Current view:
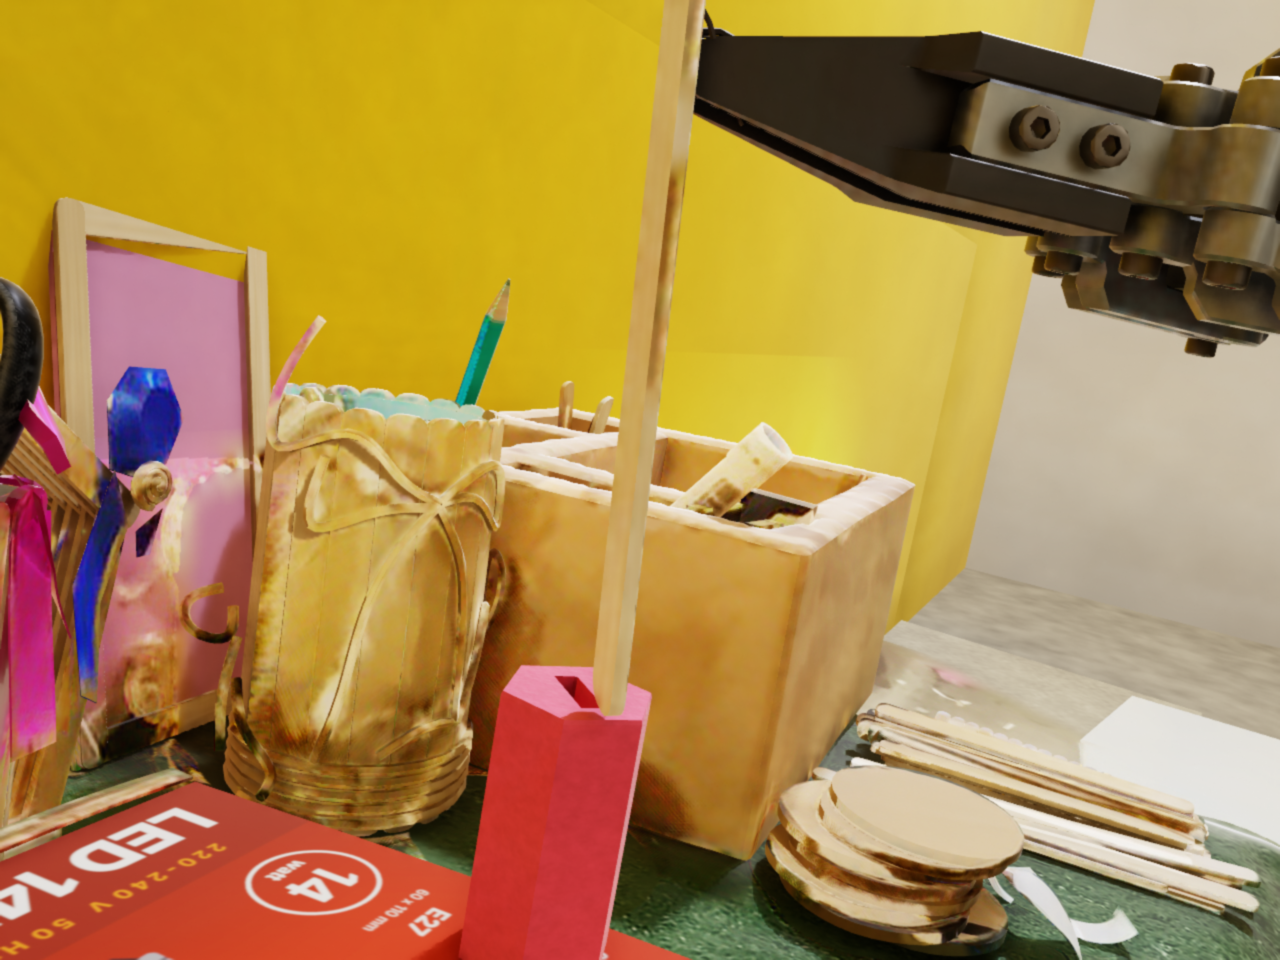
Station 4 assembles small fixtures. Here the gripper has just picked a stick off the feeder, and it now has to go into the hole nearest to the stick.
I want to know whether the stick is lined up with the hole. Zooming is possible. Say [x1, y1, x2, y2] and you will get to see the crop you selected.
[420, 440, 790, 810]
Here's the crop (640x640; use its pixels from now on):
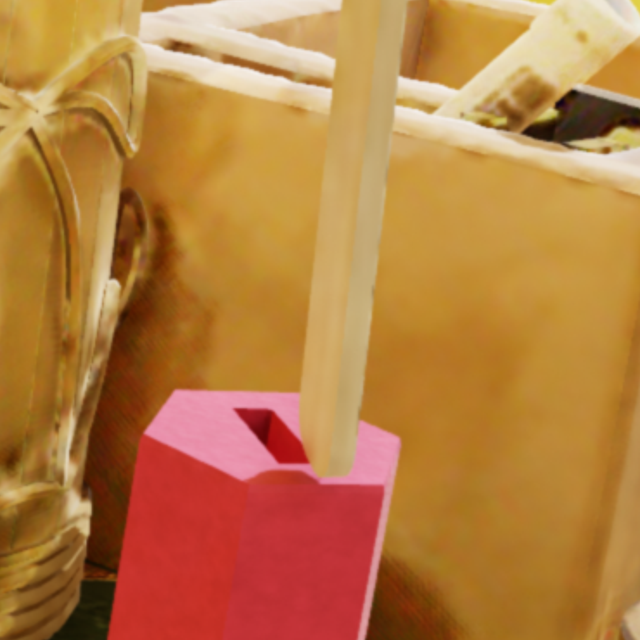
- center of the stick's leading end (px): [322, 464]
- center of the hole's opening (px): [275, 435]
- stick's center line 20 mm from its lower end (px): [350, 216]
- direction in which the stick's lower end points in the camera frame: [-0.11, 0.96, 0.25]
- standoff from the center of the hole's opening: 1.8 mm
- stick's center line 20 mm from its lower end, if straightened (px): [367, 212]
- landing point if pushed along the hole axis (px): [319, 485]
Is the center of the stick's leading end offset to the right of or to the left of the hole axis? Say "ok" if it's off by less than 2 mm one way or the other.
right
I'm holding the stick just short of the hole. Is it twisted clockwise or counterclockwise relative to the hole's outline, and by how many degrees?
Clockwise, 7 degrees.
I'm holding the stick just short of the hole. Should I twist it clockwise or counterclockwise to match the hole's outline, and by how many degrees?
Counterclockwise, 7 degrees.
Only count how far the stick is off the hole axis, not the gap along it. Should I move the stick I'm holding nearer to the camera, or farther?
I should move it farther.
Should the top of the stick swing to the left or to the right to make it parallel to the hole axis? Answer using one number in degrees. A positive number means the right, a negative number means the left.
4
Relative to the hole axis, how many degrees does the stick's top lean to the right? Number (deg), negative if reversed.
-4
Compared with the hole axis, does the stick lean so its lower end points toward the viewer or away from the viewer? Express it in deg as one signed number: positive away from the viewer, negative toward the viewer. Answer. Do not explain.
5
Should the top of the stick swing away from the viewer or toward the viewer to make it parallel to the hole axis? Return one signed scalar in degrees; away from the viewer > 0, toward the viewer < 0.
5
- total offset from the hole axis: 9.9 mm
